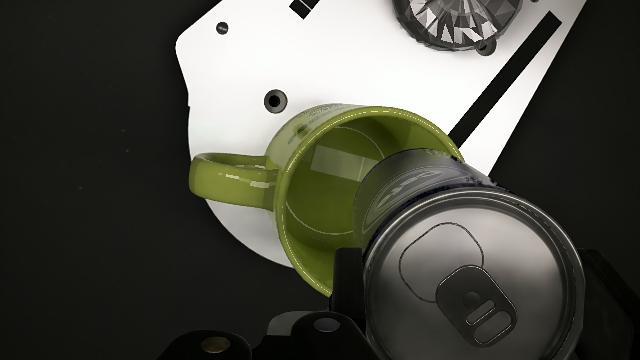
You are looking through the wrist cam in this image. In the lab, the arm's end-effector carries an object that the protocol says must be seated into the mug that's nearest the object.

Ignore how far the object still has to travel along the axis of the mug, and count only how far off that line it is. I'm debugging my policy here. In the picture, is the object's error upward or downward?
Upward

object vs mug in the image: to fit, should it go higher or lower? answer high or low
low

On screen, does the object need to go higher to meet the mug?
No

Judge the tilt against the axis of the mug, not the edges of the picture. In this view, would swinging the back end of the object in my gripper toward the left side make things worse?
Yes

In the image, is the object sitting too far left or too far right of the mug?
Right

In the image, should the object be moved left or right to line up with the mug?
Left

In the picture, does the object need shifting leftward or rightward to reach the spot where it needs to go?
It needs shifting leftward.
